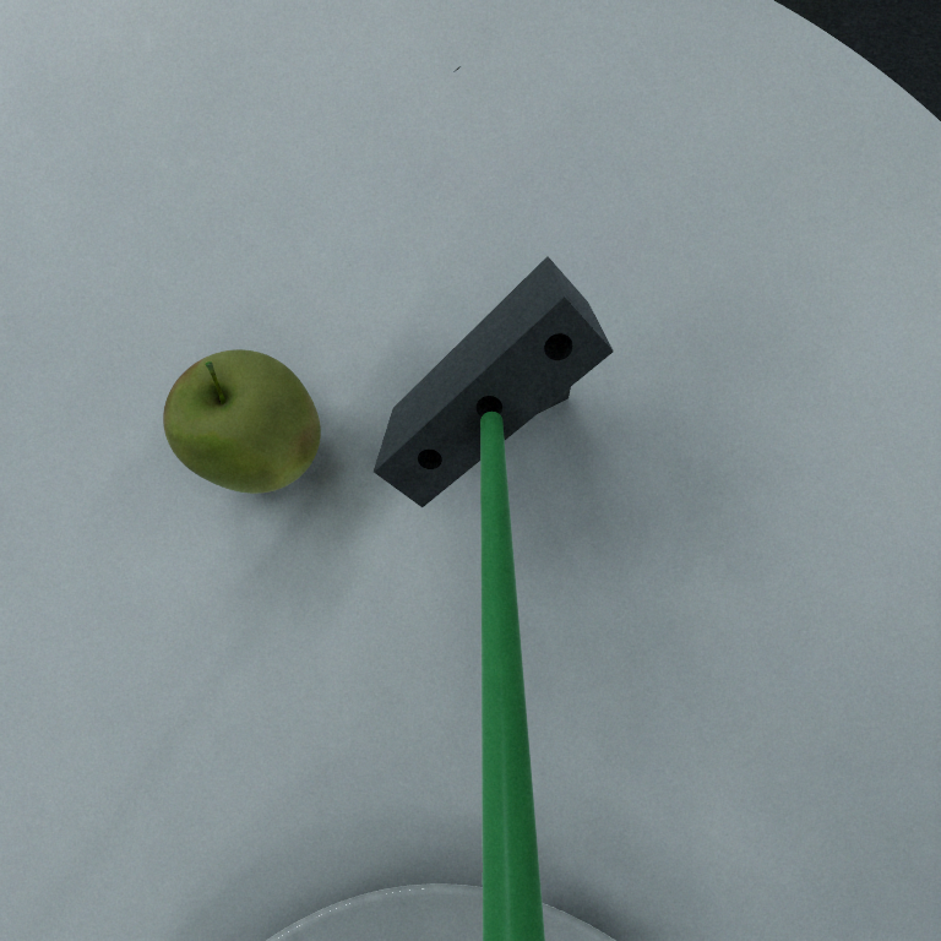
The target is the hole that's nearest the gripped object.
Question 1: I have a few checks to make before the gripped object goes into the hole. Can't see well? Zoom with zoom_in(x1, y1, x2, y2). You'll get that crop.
zoom_in(430, 350, 560, 480)
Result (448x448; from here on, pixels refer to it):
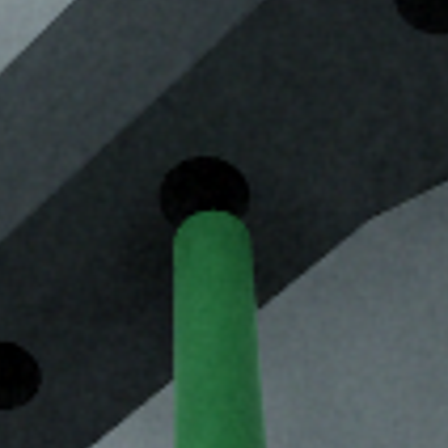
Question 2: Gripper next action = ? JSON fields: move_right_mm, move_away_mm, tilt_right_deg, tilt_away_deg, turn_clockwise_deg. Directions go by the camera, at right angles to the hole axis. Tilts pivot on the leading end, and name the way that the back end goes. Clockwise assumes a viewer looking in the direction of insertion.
{"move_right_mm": -0.8, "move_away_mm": -2.7, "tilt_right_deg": -1, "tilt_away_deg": 2, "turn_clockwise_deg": 0}
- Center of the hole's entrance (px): [204, 197]
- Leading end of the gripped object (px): [212, 245]
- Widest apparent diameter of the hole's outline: 91 px
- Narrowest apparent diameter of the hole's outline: 80 px
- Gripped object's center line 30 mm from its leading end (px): [219, 406]
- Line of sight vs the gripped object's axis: 28°
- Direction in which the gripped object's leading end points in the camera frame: [0.01, -0.55, 0.83]
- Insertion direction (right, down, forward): [0.03, -0.58, 0.81]
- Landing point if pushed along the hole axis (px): [211, 220]
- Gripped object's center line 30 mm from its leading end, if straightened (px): [214, 417]
